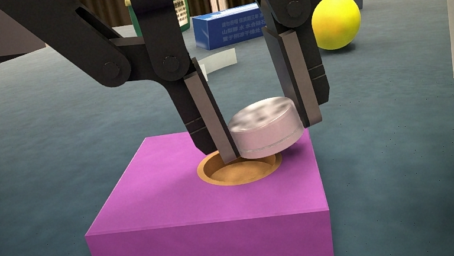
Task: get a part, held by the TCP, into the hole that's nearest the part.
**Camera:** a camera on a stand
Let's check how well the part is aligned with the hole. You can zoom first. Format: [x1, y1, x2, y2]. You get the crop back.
[160, 10, 390, 240]
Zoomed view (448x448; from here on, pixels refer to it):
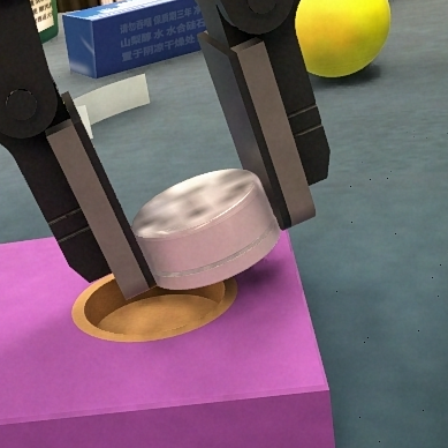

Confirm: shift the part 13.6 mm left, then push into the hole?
Not yet. Tilt the part's top 12° right, pivoting on its lower end. Then make that move, and slide it straight in.
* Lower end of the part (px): (214, 251)
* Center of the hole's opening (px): (153, 297)
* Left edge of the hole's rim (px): (84, 308)
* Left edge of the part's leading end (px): (150, 276)
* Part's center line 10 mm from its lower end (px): (196, 208)
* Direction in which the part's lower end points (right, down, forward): [0.38, 0.86, 0.34]
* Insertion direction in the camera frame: [0.18, 0.91, 0.37]
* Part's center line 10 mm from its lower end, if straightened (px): (207, 205)
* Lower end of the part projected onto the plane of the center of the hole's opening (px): (219, 285)
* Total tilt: 12°
